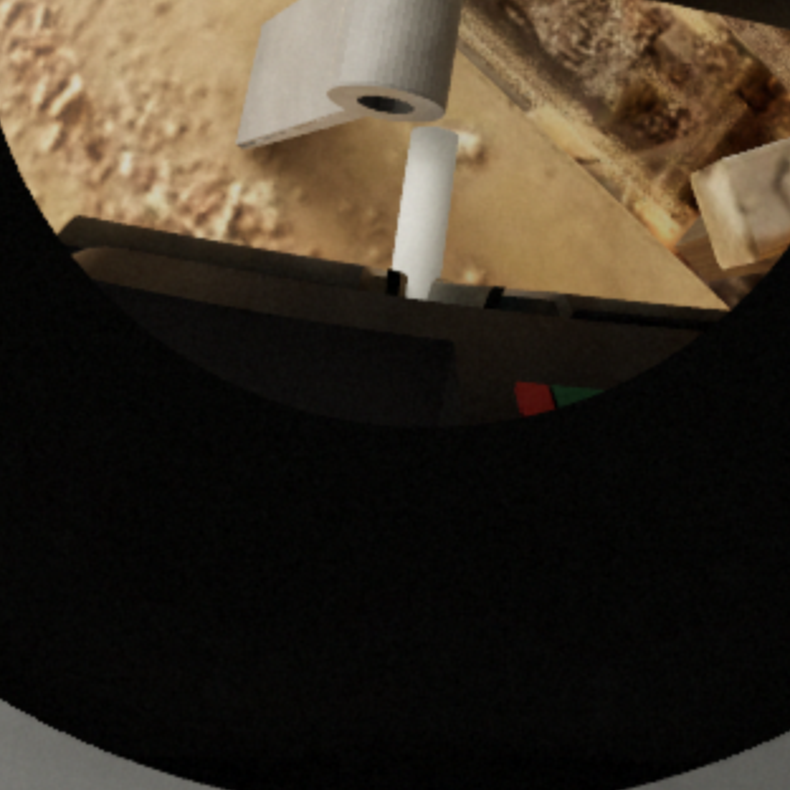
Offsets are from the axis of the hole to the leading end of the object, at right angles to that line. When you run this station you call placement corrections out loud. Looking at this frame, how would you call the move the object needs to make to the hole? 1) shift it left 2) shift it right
1
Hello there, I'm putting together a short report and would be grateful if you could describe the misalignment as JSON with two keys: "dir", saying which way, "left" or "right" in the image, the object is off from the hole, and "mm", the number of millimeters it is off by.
{"dir": "right", "mm": 9}
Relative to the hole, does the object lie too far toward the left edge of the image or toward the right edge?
It lies too far toward the right edge.
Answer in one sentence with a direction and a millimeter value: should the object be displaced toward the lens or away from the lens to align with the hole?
It should be displaced 4 mm toward the lens.
